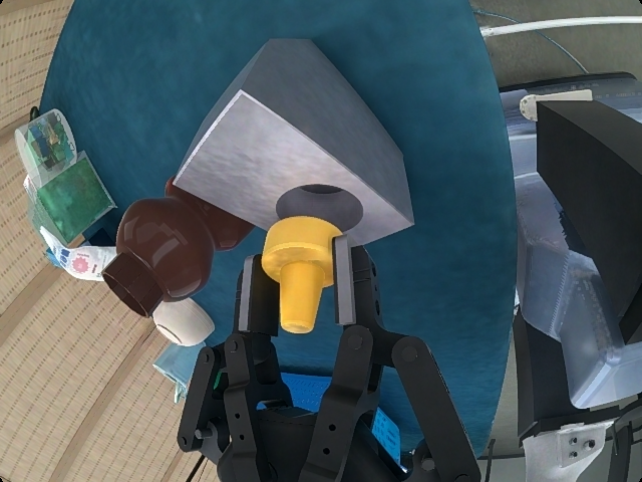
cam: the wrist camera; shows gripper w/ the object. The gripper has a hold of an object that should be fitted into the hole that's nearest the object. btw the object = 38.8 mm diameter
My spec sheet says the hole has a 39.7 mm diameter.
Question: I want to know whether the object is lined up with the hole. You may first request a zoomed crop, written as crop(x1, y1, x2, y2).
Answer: crop(210, 120, 430, 340)
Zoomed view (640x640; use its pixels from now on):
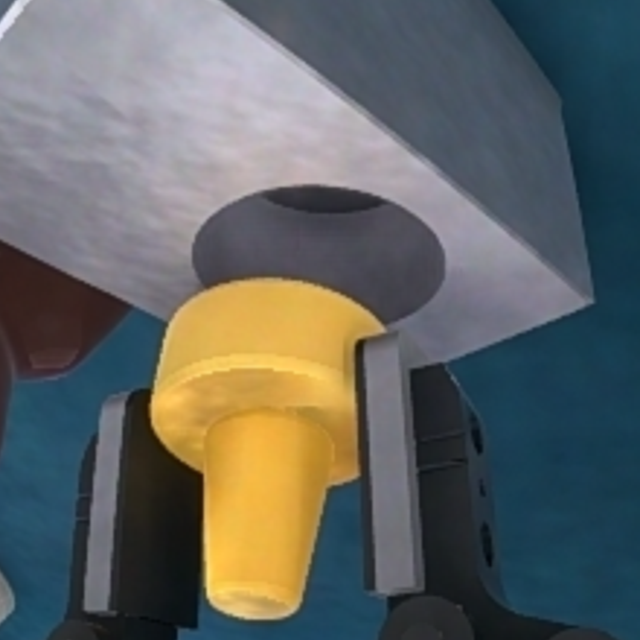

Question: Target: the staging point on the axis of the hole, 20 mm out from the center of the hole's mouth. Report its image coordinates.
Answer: [311, 384]

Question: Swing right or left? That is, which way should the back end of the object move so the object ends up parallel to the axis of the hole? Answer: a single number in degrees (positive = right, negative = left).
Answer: 1

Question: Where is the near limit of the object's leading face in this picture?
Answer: [283, 274]

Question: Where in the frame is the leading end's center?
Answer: [279, 350]

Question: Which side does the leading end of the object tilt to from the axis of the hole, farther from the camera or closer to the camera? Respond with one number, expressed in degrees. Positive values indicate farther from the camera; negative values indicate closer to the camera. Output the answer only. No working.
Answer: 8

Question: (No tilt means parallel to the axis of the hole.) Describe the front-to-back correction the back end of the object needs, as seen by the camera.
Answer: Leaning away from the camera

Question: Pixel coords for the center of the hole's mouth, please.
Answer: [318, 268]

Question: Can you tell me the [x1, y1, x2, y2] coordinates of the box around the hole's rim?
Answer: [192, 185, 445, 333]

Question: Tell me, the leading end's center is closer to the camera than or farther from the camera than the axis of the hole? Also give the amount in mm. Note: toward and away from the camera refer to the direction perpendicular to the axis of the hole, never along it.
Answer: Farther, 16.2 mm

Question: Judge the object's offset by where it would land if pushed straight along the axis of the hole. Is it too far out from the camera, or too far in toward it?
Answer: Too far out from the camera, 16.2 mm.

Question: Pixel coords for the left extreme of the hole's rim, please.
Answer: [191, 260]

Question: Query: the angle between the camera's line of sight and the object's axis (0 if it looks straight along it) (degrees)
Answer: 54 deg

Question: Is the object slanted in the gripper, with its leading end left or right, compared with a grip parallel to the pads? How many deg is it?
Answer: 0 deg

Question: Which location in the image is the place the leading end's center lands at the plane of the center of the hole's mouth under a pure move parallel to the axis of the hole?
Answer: [282, 320]

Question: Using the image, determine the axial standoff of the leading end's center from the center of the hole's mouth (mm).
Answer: 6.0 mm

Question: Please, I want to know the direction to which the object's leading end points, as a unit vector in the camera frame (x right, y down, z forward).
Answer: [0.06, -0.80, 0.60]
